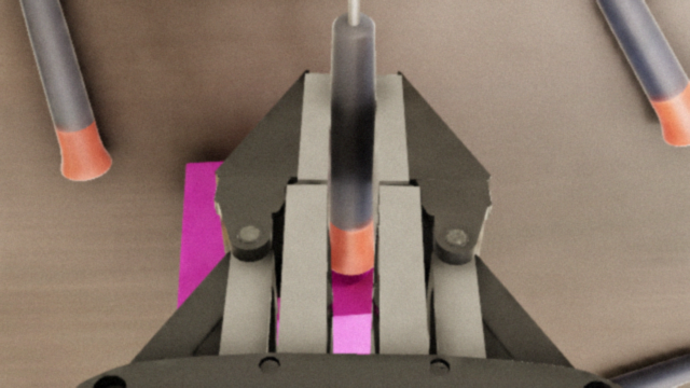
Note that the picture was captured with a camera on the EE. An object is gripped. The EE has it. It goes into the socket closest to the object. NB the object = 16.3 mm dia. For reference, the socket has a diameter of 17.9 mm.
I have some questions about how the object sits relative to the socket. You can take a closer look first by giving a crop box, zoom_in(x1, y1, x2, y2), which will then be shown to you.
zoom_in(220, 60, 480, 320)
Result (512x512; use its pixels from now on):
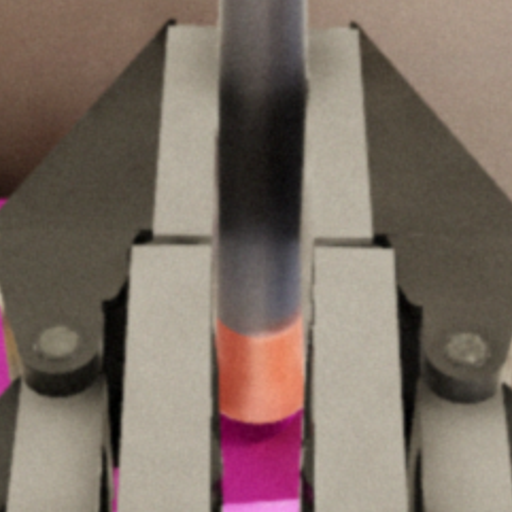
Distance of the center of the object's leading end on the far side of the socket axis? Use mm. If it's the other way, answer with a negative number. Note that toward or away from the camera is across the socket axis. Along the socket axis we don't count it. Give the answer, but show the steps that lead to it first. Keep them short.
Leading end at (257, 379), socket at (234, 401)
Gap along the axis ≈ 3.9 mm
Pushed straight in, it lands at (257, 399)
Its miss has a component of 2.3 px farther from the camera
Scale that way ≈ 4.82 px/mm
Offset = 2.3 / 4.82 = 0.5 mm
Final answer: +0.5
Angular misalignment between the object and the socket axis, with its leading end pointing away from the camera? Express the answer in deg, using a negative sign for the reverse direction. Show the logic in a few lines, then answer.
If it were straight, the object would be seen about 47° from end-on
It's seen about 37° from end-on
Its tail end leans 47 - 37 = 10° closer to the camera, so its leading end points farther from the camera
Final answer: +10
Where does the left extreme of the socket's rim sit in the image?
(171, 400)
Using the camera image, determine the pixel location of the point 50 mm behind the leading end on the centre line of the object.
(261, 127)
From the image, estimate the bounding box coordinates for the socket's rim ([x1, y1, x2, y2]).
[171, 359, 297, 446]
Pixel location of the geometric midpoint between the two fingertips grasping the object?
(261, 124)
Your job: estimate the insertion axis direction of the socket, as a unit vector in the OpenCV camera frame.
[-0.01, 0.78, 0.63]
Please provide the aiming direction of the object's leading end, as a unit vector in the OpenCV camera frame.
[0.00, 0.66, 0.75]
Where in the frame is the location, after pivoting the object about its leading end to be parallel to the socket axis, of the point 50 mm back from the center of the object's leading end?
(265, 82)
